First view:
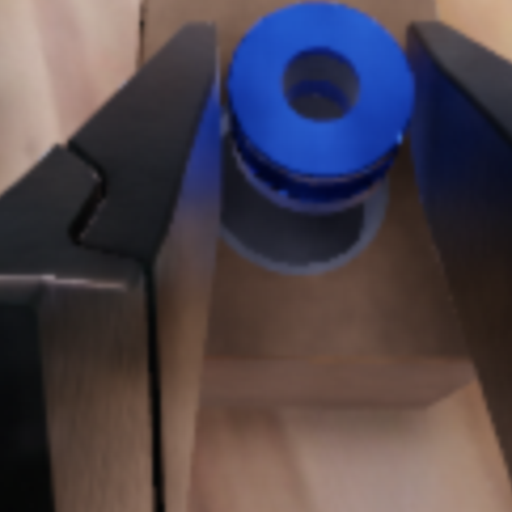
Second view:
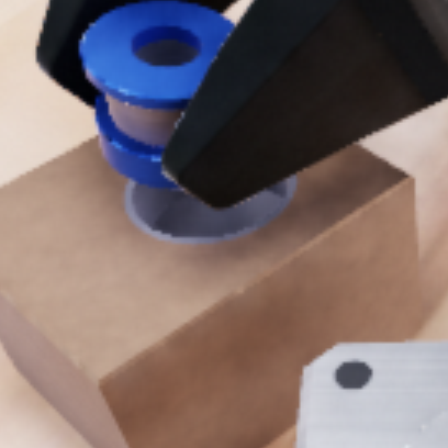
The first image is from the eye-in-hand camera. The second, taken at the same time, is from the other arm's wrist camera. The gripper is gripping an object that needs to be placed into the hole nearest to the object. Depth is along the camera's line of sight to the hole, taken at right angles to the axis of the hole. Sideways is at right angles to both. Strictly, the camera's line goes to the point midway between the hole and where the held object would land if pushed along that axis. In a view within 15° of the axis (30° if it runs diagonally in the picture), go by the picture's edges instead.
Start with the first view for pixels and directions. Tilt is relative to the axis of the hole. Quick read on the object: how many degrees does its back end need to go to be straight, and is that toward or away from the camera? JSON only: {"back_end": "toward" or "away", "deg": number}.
{"back_end": "away", "deg": 7.4}
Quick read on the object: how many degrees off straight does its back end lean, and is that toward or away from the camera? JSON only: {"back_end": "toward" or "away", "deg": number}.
{"back_end": "toward", "deg": 7.4}
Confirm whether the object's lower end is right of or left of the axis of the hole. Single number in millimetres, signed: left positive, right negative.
-0.1
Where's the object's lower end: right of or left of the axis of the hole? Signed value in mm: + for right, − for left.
+0.1
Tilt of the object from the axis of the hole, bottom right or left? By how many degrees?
Right, 5.4 degrees
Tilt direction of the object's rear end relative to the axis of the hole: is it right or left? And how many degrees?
Left, 5.4 degrees
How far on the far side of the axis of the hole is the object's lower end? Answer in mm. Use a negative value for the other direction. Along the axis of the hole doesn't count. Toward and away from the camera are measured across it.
+2.6
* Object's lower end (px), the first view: (313, 128)
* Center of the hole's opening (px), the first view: (292, 172)
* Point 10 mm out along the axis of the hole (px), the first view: (307, 140)
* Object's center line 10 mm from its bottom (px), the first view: (318, 97)
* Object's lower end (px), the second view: (178, 140)
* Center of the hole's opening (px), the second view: (211, 186)
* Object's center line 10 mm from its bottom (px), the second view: (170, 74)
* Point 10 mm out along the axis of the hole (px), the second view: (194, 124)
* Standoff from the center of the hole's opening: 8.2 mm
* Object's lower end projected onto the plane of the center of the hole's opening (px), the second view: (192, 189)
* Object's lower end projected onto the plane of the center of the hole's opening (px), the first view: (301, 155)
